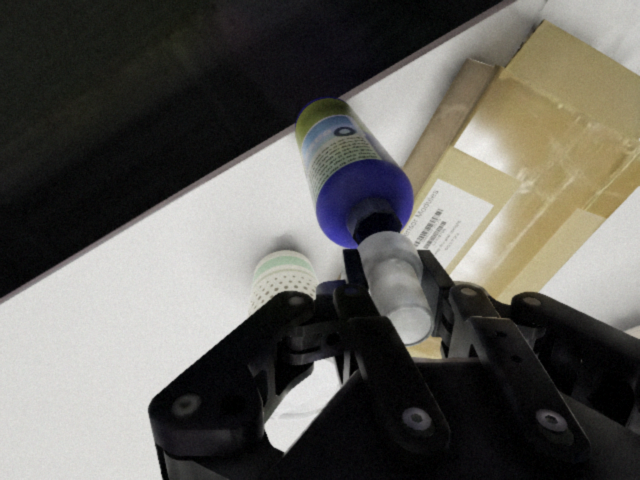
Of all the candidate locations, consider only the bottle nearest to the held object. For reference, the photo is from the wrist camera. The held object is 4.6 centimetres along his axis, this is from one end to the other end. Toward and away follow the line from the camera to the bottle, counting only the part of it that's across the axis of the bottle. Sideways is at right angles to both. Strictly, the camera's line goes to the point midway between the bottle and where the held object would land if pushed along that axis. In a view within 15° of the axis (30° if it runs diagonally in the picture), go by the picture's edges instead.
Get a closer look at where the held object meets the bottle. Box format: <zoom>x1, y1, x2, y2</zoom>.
<zoom>290, 180, 520, 410</zoom>
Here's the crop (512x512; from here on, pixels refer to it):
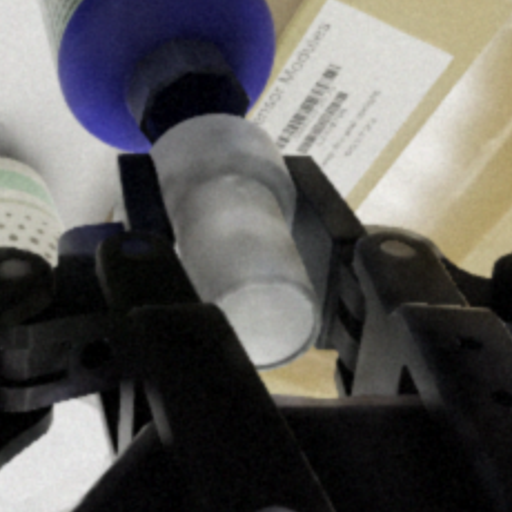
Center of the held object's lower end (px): (211, 176)
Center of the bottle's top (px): (195, 114)
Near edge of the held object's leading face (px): (183, 119)
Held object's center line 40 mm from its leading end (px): (254, 304)
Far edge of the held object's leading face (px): (237, 229)
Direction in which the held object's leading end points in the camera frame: [-0.02, -0.46, 0.89]
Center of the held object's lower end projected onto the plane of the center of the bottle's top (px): (199, 152)
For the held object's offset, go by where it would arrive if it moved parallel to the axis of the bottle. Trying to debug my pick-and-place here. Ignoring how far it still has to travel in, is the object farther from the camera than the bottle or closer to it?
Farther
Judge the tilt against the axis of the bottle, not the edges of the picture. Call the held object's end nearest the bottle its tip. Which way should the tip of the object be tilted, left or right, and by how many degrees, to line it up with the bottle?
Left, 4 degrees
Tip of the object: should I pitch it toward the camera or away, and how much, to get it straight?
Toward, 9°
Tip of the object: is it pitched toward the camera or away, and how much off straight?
Away, 9°
